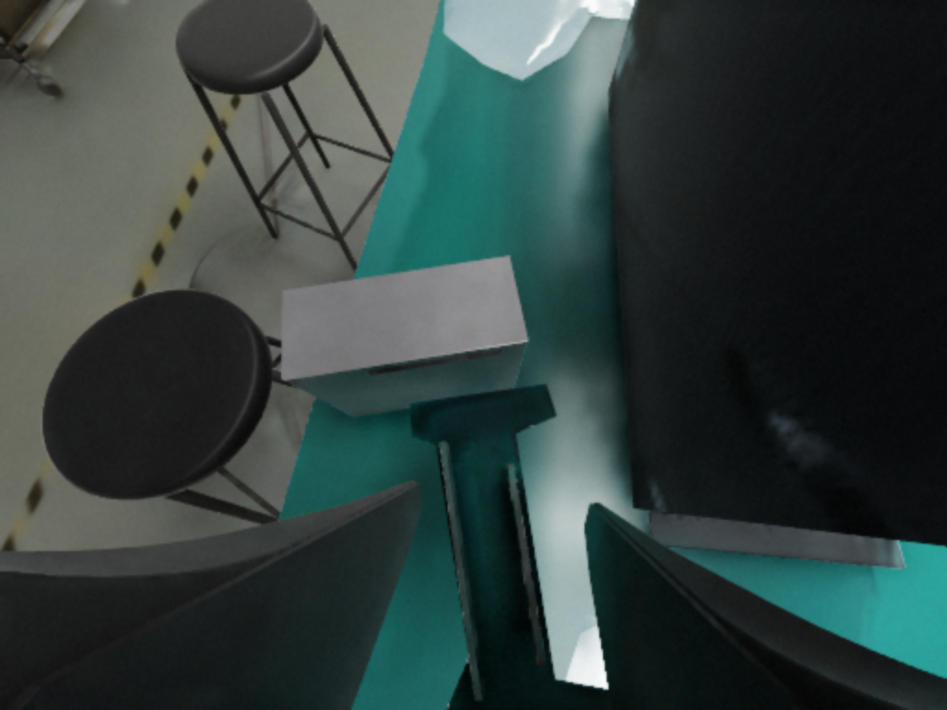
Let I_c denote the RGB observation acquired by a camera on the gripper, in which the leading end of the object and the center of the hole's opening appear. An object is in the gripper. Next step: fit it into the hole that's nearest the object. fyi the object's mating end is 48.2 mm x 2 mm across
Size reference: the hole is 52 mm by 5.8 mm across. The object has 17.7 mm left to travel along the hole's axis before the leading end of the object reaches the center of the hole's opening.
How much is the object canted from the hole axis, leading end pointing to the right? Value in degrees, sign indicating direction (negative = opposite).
0

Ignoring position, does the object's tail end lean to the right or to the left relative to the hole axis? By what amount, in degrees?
0°

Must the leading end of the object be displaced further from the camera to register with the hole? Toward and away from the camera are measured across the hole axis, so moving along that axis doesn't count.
Yes

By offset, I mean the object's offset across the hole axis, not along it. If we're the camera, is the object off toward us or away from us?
toward us

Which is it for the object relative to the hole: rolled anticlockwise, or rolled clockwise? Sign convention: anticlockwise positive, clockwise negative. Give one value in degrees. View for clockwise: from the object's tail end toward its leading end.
2

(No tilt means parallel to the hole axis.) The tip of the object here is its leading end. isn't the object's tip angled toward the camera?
no

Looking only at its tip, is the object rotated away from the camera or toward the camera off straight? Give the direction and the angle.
Away from the camera, 6°
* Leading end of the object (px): (477, 392)
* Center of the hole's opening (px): (434, 362)
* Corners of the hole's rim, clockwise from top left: (366, 371), (500, 349), (499, 354), (370, 375)
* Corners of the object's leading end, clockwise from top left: (409, 403), (545, 380), (544, 382), (411, 405)
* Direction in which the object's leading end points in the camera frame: [-0.15, -0.89, 0.43]
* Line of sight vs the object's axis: 71°
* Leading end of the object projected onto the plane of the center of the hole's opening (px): (469, 345)
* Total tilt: 6°
